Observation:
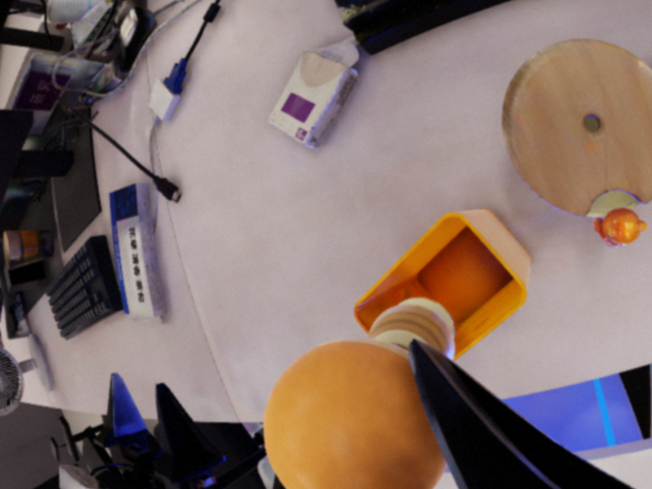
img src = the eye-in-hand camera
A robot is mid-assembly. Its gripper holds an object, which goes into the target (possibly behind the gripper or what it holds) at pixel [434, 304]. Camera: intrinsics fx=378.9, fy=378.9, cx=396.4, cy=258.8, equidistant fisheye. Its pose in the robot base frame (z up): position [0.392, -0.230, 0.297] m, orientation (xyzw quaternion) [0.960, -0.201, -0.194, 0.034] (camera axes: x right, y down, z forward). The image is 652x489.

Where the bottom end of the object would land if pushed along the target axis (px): [440, 309]
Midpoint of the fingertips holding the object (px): [351, 411]
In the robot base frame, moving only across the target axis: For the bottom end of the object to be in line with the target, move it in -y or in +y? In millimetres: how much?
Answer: +y, 4 mm
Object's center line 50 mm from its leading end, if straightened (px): [372, 379]
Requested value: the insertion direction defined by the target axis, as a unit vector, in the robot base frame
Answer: [0.00, 0.00, -1.00]
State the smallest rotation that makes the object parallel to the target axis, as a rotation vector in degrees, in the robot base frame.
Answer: [-1, -8, 0]
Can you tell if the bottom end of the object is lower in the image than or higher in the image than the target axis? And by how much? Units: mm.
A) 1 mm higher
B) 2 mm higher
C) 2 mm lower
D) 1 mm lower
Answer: C
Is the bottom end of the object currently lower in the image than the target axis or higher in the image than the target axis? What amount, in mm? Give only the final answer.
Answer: Lower, 2 mm
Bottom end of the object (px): [420, 330]
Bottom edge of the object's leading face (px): [419, 362]
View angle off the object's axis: 20 degrees
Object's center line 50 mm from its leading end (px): [391, 376]
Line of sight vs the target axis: 22 degrees
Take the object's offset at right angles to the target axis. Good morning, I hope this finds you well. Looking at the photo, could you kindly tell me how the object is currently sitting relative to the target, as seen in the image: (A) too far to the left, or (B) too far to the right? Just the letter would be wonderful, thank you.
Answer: B
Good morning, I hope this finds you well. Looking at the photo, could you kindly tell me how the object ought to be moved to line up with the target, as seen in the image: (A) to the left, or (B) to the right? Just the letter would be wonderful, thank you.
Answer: A
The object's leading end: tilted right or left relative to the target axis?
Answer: Left
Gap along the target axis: 35 mm
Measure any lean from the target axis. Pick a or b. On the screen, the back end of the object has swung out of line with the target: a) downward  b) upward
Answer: b
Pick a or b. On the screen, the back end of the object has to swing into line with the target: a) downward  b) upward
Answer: a
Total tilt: 8 degrees
